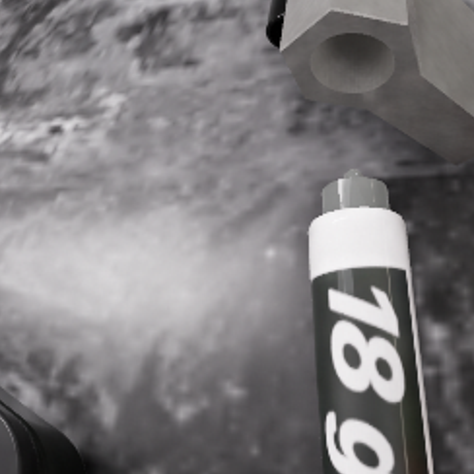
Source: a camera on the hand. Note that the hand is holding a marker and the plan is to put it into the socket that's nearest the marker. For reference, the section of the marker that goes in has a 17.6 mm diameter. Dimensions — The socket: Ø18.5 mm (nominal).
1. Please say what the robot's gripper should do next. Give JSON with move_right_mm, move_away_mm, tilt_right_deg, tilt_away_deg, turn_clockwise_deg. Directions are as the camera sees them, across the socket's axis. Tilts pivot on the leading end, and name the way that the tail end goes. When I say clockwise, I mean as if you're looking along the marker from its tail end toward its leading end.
{"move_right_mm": -0.2, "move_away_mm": -1.8, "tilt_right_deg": -4, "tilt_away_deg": -8, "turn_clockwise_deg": 0}
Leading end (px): [353, 170]
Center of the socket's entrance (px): [352, 64]
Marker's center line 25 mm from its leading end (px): [362, 298]
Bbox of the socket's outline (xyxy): [310, 32, 394, 93]
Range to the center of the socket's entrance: 12.2 cm
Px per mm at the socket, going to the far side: 3.2
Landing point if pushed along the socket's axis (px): [353, 70]
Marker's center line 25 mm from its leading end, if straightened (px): [353, 292]
